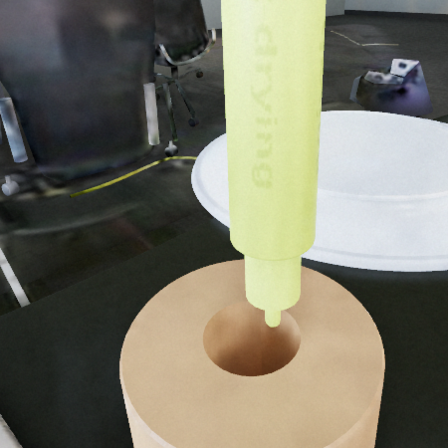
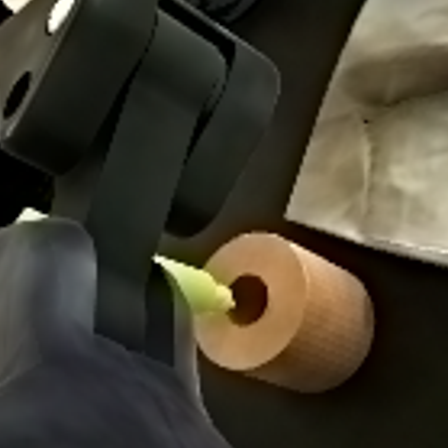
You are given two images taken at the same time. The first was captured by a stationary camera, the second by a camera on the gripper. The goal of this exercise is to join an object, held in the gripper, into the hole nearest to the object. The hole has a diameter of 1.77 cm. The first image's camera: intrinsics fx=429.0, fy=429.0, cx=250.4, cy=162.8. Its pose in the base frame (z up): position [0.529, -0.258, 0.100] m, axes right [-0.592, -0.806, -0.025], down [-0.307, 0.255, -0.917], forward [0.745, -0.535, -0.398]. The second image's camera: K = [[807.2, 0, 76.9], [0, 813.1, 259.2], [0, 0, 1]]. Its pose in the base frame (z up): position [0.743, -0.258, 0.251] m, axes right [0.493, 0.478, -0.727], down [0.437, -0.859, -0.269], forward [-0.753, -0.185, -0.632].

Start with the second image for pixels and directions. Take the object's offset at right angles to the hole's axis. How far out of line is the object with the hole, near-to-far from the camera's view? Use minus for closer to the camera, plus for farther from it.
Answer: +2.5 mm
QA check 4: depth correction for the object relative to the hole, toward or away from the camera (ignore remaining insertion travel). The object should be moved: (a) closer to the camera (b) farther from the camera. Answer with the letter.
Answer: a
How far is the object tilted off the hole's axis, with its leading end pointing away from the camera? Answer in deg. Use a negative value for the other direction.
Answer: 1
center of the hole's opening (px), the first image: (251, 334)
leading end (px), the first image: (272, 325)
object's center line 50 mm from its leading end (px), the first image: (271, 37)
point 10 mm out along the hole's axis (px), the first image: (250, 290)
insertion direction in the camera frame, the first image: [0.03, 0.92, 0.40]
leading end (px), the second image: (233, 305)
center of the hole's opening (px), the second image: (245, 300)
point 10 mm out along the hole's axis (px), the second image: (226, 292)
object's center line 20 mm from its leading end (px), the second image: (195, 292)
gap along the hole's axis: 1.6 mm
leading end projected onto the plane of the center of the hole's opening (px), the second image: (236, 306)
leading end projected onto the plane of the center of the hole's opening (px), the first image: (272, 331)
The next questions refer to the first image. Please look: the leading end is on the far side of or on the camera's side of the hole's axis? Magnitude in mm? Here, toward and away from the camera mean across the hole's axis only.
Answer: far side, 0.6 mm
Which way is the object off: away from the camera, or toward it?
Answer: away
